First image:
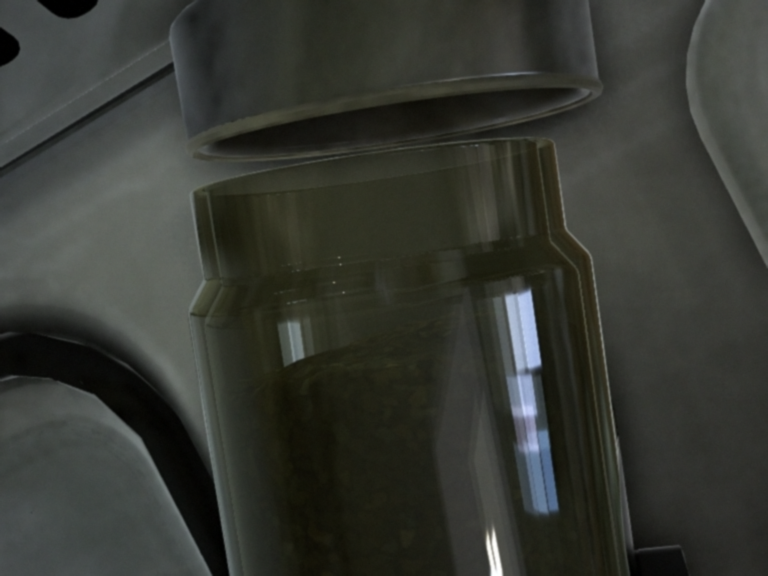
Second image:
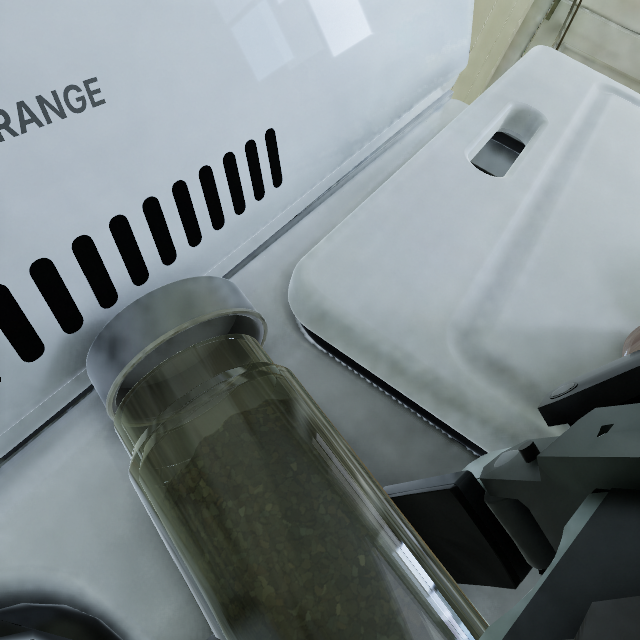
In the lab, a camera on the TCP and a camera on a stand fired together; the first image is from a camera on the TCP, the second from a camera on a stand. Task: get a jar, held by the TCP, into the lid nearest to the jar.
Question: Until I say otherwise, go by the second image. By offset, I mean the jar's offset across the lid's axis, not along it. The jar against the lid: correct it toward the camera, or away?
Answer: away
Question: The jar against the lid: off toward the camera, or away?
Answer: toward the camera
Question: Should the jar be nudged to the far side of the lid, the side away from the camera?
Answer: Yes
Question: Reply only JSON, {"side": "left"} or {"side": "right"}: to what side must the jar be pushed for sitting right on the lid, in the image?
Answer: {"side": "right"}
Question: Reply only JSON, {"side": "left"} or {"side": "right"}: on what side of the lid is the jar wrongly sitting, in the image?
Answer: {"side": "left"}
